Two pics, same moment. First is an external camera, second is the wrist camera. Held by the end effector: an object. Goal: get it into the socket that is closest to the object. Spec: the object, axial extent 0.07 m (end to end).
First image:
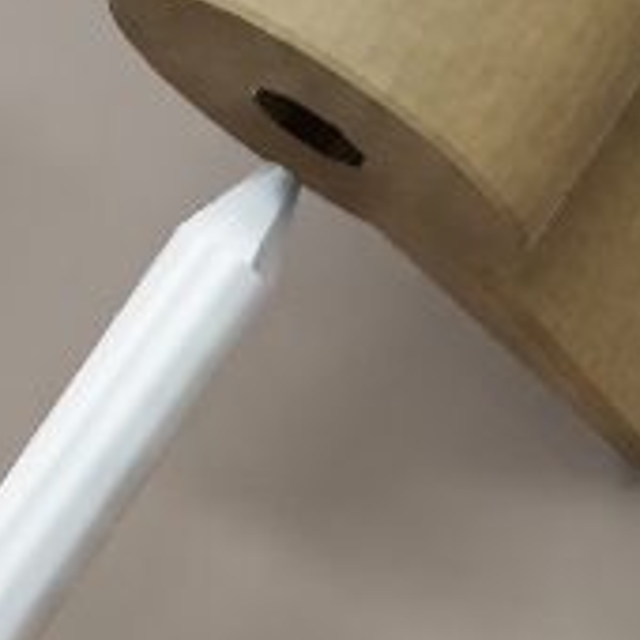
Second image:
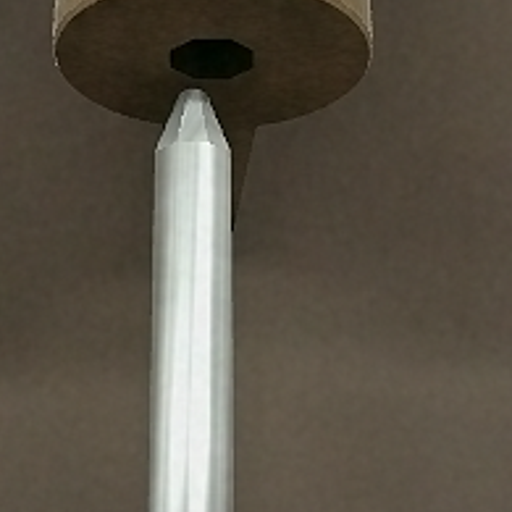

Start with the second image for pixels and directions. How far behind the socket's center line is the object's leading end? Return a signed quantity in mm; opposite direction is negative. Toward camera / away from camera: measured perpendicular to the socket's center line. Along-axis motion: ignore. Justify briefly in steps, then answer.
The second image: leading end at (193, 92), socket at (211, 59)
The first image: leading end at (287, 171), socket at (308, 127)
Let g be the gap along the axis, d the offset away from the second image's camera, and s the offset to the right in the second image
s ≈ -1.7 mm
In the second image it looks 3.2 mm out along the axis: 0.88 g + 0.48 d = 3.2
In the first image it looks 0.5 mm across the axis (right is positive): 0.74 d + 0.67 s = 0.5
Solving: g = 2.4 mm, d = 2.2 mm
Final answer: 2.2
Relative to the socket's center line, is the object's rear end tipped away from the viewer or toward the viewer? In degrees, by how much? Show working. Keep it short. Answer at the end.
If it were straight, the object would be seen about 62° from end-on
It's seen about 62° from end-on
Its rear end leans 62 - 62 = 0°
Final answer: 0 degrees
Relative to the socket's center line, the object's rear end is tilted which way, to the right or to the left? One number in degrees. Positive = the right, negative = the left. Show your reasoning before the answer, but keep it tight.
Leading end at (193, 92)
30 mm back along its center line: (191, 401)
If it were straight, that would be at (189, 402)
The difference has a component of 2.3 px to the right
At about 11.66 px/mm, that's 2.3 / 11.66 = 0.2 mm
Its rear end leans asin(0.2 / 30) = 0° that way
Final answer: 0
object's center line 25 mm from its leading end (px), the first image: (61, 503)
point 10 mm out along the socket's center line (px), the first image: (218, 259)
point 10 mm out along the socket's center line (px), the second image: (211, 154)
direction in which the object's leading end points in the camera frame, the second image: [0.03, -0.85, 0.53]
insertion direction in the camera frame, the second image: [0.04, -0.85, 0.52]
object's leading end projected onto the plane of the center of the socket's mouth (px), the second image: (193, 70)
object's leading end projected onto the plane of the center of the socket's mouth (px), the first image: (308, 140)
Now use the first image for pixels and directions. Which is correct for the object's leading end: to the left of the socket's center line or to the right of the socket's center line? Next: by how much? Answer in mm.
right, 0.5 mm
